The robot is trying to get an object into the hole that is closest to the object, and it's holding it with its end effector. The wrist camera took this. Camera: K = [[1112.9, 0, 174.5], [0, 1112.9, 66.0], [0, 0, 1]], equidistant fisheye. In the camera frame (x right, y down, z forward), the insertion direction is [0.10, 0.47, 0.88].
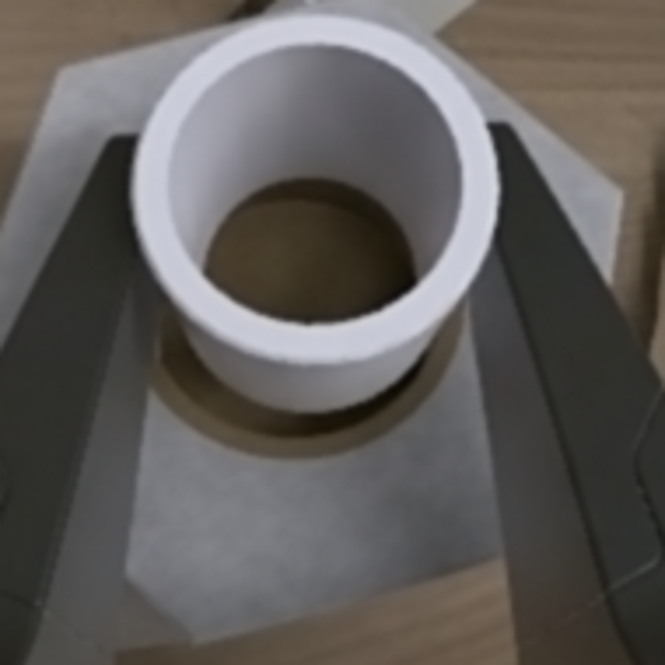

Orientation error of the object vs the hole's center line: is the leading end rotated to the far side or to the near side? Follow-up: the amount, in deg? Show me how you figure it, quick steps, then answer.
If it were straight, the object would be seen about 17° from end-on
It's seen about 13° from end-on
Its back end leans 17 - 13 = 4° to the near side, so its leading end points to the far side
Answer: Far side, 4°
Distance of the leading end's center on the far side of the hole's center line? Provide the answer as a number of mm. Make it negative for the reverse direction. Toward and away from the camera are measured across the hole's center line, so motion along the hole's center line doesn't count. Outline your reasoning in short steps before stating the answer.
Leading end at (309, 279), hole at (294, 288)
Gap along the axis ≈ 2.8 mm
Pushed straight in, it lands at (309, 285)
Its miss has a component of 3.5 px to the far side
Scale that way ≈ 7.51 px/mm
Offset = 3.5 / 7.51 = 0.5 mm
Answer: +0.5
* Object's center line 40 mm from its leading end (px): (315, 180)
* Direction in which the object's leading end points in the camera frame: [0.10, 0.40, 0.91]
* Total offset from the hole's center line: 1.9 mm
